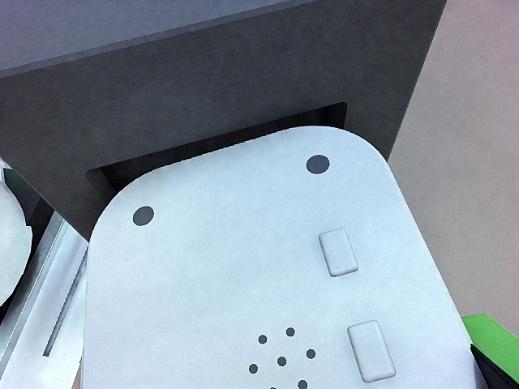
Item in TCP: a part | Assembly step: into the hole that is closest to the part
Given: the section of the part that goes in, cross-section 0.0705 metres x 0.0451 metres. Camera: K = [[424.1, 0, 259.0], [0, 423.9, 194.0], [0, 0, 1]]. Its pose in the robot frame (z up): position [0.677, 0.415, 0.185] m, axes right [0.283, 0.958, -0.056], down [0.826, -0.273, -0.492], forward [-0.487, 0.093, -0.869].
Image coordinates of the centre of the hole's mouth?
x=229, y=181
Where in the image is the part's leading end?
x=243, y=191
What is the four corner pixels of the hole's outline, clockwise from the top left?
x=81, y=172, x=348, y=100, x=332, y=188, x=137, y=244
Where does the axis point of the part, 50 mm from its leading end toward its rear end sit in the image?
x=277, y=359
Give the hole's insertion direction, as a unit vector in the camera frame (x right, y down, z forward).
[-0.28, -0.83, 0.49]
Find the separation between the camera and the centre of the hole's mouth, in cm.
13.1 cm
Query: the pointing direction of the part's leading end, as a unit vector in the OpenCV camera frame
[-0.19, -0.80, 0.57]
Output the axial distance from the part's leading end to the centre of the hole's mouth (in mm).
4.8 mm
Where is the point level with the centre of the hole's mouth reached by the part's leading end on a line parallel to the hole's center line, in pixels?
x=238, y=178
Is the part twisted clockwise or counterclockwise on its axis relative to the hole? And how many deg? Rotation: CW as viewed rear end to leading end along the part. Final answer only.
Counterclockwise, 8.7 deg
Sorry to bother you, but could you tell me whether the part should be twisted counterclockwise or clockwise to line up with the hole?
Clockwise
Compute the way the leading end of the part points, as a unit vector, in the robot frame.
[-0.99, 0.09, -0.09]
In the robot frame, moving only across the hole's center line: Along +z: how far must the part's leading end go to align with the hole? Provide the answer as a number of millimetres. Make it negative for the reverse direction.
-0.1
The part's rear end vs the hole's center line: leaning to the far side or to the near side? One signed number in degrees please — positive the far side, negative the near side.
-5.7
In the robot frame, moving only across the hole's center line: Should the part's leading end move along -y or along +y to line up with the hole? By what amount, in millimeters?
-y, 3.0 mm
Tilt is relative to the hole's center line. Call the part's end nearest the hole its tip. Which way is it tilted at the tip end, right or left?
right
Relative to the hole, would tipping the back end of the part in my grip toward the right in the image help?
Yes
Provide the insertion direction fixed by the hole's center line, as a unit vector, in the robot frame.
[-1.00, 0.00, 0.00]
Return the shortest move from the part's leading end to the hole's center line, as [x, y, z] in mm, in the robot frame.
[0.0, -3.0, -0.1]
